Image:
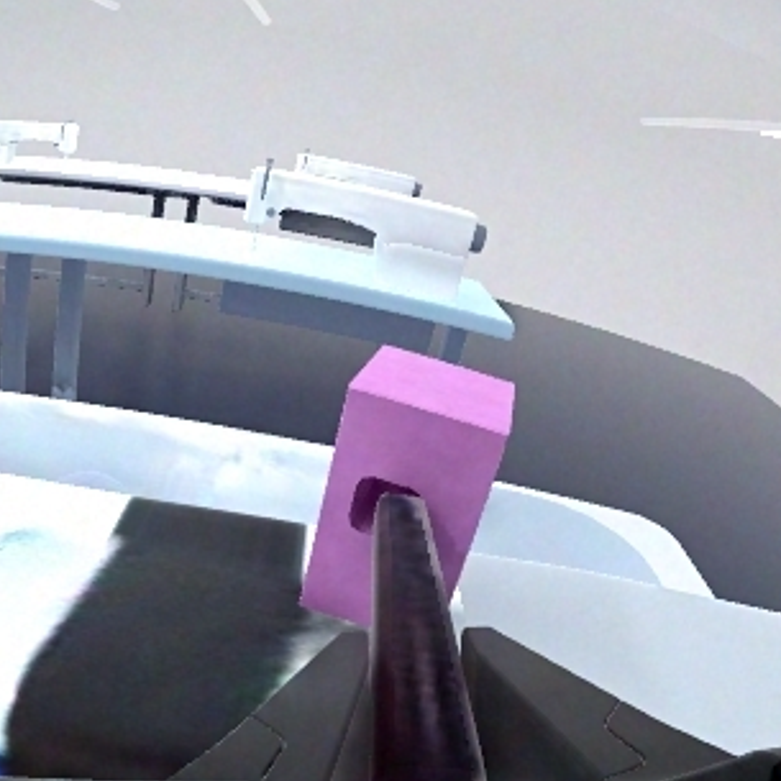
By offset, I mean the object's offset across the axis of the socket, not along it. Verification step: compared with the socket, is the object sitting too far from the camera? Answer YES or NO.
NO
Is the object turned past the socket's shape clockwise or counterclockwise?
counterclockwise
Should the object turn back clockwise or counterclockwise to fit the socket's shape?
clockwise
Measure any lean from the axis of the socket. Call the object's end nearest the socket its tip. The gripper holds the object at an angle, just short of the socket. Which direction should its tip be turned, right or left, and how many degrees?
Right, 11 degrees
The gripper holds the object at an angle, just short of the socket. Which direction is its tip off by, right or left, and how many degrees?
Left, 11 degrees
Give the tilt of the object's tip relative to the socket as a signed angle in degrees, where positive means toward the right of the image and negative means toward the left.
-11°
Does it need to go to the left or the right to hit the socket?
left
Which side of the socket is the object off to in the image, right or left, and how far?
Right, 3.2 mm
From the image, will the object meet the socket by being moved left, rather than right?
Yes
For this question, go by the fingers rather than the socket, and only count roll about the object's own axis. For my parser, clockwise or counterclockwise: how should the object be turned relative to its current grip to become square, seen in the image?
counterclockwise
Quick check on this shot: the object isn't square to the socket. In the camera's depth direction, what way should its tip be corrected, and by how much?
Toward the camera, 5°
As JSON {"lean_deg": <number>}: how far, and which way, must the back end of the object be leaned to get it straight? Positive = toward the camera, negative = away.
{"lean_deg": -5}
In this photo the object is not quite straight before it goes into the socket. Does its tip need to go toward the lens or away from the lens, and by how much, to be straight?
Toward the lens, 5°
